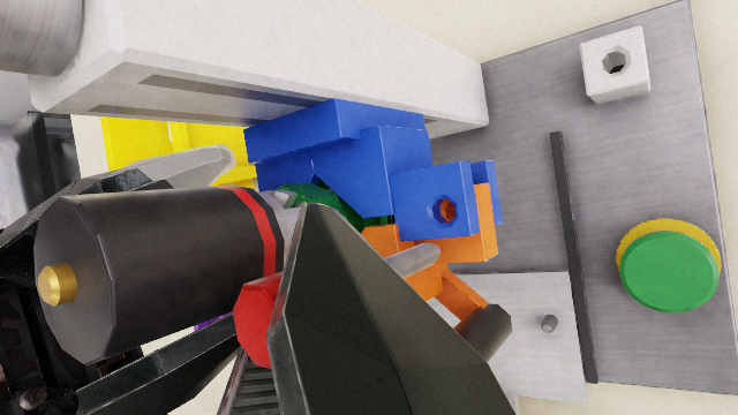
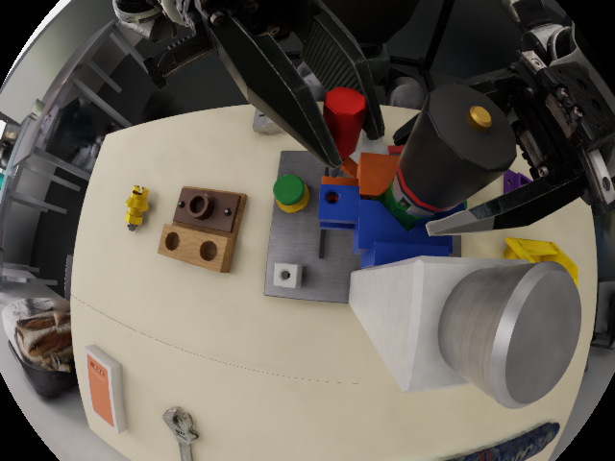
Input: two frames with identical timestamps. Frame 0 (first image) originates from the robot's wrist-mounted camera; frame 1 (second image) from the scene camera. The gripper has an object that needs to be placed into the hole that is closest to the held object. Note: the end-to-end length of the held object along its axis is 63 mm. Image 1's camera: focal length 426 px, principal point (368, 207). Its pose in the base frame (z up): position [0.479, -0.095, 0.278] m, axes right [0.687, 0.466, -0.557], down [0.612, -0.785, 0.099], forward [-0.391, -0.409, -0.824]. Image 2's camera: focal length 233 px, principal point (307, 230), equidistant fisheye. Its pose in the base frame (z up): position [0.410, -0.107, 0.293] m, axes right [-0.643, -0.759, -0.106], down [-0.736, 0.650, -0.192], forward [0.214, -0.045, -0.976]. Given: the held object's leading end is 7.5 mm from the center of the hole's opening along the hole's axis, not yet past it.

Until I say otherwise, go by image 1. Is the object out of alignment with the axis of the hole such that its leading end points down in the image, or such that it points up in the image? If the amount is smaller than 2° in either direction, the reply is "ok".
ok
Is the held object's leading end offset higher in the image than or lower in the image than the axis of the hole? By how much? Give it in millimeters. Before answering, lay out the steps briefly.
Leading end at (436, 249), hole at (442, 211)
Gap along the axis ≈ 7.5 mm
Pushed straight in, it lands at (447, 245)
Its miss has a component of 33.5 px down in the image
Scale that way ≈ 3.34 px/mm
Offset = 33.5 / 3.34 = 10.0 mm
=> lower, 10.0 mm
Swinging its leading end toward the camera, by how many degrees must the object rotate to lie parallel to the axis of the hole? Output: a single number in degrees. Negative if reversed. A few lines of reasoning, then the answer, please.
Leading end at (436, 249)
50 mm back along its center line: (311, 304)
If it were straight, that would be at (324, 297)
The difference has a component of 14.7 px away from the camera
At about 3.79 px/mm, that's 14.7 / 3.79 = 3.9 mm
Its back end leans asin(3.9 / 50) = 4° that way, so its leading end points toward the camera
=> -4
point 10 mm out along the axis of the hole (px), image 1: (427, 215)
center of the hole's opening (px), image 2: (332, 196)
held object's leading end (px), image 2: (333, 176)
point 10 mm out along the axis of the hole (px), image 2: (332, 190)
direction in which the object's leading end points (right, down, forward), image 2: [0.03, 0.22, 0.98]
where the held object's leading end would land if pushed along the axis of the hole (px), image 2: (333, 181)
